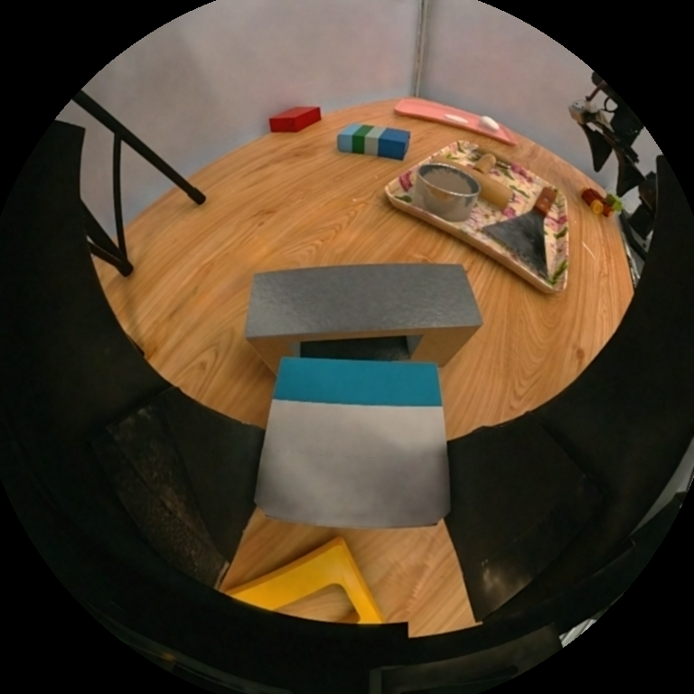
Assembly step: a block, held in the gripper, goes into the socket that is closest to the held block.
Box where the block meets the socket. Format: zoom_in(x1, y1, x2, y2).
zoom_in(170, 220, 540, 590)
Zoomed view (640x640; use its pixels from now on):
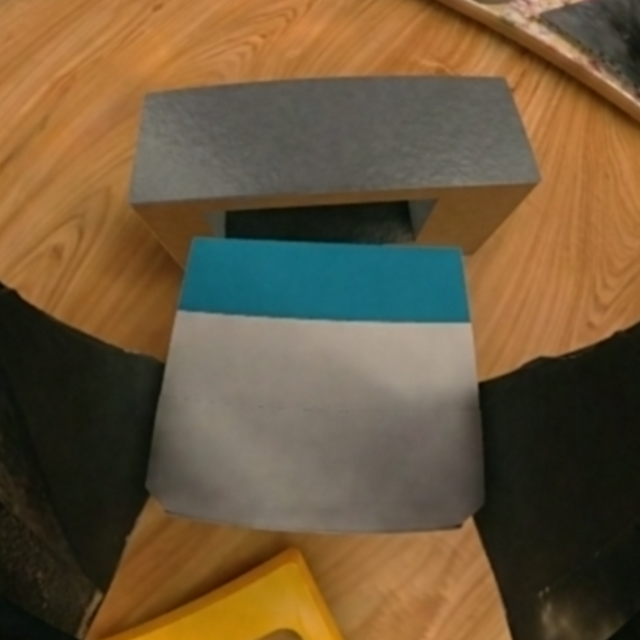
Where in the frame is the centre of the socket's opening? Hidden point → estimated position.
(321, 229)
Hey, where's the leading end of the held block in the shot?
(325, 276)
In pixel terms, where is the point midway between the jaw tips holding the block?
(321, 379)
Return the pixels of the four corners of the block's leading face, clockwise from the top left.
(192, 237), (461, 248), (431, 305), (217, 296)
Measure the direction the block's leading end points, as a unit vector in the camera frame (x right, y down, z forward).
[0.06, -0.81, 0.59]
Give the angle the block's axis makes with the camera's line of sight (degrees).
61
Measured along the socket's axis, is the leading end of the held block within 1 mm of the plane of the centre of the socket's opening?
No
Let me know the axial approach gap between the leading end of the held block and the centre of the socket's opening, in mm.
19.2
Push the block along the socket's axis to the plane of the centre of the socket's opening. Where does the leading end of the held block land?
(320, 210)
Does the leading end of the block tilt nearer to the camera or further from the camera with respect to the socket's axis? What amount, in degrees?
12° further
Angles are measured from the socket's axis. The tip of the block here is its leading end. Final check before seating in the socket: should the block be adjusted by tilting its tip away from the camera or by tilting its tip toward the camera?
It should be adjusted by tilting its tip 12° toward the camera.
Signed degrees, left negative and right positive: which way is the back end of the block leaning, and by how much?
-6°
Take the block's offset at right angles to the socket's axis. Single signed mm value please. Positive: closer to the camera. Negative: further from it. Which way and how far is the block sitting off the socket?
13.5
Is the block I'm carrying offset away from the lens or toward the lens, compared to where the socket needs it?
It's offset toward the lens.
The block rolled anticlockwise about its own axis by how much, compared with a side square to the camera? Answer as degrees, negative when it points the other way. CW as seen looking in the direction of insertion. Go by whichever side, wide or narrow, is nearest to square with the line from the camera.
0
